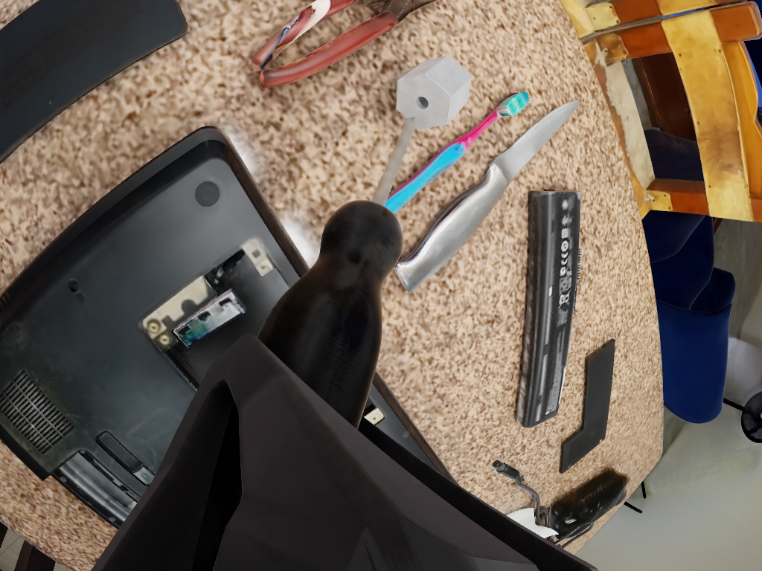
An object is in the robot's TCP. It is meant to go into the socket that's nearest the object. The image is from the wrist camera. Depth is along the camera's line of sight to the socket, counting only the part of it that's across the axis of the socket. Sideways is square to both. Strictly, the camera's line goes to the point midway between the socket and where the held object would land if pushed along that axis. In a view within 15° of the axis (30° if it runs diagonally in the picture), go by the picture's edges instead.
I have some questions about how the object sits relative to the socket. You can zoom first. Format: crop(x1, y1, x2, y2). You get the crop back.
crop(360, 60, 460, 160)
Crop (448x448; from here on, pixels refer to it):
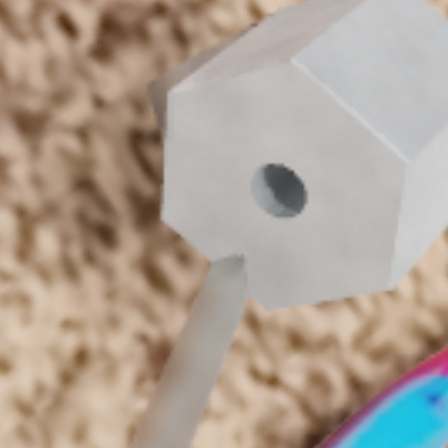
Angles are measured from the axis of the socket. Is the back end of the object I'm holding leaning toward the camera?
Yes.
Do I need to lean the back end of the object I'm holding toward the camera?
No.
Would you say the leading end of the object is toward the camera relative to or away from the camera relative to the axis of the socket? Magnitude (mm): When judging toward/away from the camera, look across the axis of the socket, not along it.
away, 7.0 mm
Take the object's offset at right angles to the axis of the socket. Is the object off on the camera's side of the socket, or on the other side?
the other side
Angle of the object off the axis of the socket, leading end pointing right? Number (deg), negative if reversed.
-10
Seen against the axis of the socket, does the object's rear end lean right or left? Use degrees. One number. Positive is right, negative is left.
10
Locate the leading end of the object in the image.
(239, 258)
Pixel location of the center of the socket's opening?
(278, 191)
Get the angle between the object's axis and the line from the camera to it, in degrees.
28 deg
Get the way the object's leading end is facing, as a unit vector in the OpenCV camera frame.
[0.24, -0.77, 0.59]
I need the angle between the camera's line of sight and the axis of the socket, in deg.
36 deg
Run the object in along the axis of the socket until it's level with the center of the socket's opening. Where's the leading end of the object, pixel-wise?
(256, 241)
